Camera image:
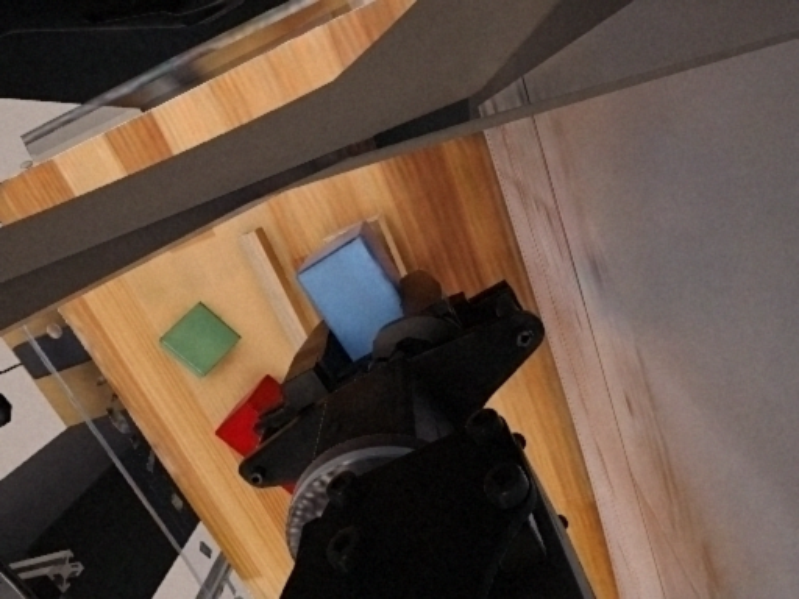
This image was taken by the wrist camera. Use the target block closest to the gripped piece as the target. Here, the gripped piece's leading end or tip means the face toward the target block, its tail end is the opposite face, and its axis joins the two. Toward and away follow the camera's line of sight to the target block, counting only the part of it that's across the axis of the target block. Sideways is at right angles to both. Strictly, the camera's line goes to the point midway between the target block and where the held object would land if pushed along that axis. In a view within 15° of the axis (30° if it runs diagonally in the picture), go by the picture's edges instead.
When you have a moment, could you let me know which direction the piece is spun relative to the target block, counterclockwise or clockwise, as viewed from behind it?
Counterclockwise
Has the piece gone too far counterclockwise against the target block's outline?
Yes
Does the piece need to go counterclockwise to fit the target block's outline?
No
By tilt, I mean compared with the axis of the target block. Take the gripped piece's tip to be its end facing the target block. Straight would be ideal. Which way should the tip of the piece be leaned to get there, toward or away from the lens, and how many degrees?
Toward the lens, 5°
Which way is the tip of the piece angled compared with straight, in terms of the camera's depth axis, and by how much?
Away from the camera, 5°
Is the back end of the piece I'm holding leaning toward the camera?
Yes.
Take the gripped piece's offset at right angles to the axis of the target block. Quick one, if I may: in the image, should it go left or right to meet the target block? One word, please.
left
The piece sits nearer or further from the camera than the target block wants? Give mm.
Nearer, 3.3 mm.
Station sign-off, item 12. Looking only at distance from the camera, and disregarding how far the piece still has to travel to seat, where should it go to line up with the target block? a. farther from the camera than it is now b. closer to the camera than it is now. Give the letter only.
a
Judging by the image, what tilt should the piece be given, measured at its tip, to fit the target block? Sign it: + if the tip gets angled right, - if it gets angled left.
3°
